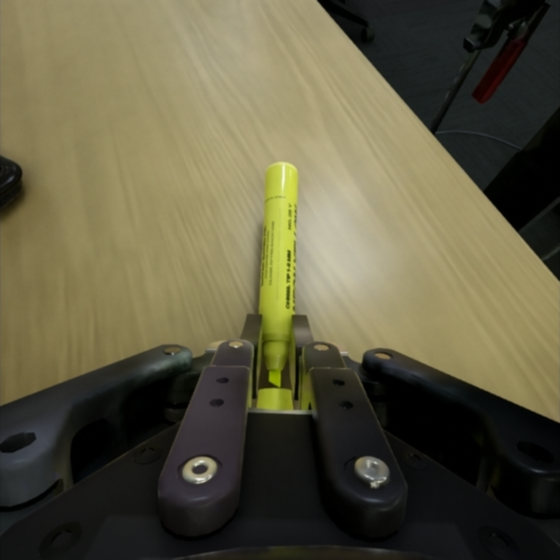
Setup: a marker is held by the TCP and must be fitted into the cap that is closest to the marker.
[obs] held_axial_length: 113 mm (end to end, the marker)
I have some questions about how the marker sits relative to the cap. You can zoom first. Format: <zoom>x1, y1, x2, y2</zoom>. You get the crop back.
<zoom>230, 310, 330, 410</zoom>
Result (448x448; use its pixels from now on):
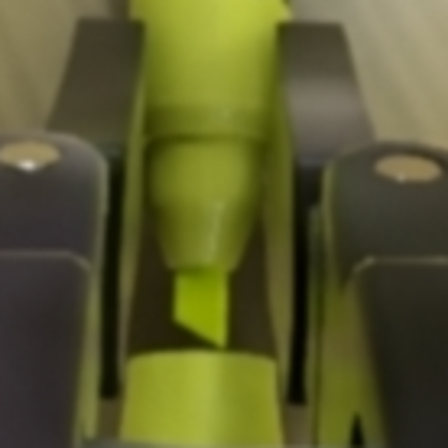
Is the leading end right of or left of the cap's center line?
right
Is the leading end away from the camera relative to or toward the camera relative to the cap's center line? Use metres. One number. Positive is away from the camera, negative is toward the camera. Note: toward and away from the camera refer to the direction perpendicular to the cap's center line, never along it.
-0.0045
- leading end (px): (208, 347)
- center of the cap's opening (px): (201, 363)
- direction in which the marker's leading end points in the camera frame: [-0.03, 0.94, -0.33]
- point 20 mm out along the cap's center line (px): (204, 165)
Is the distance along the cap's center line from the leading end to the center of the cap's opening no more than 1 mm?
yes
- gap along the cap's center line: 0.0008 m
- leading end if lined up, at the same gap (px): (201, 354)
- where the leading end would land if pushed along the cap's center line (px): (208, 356)
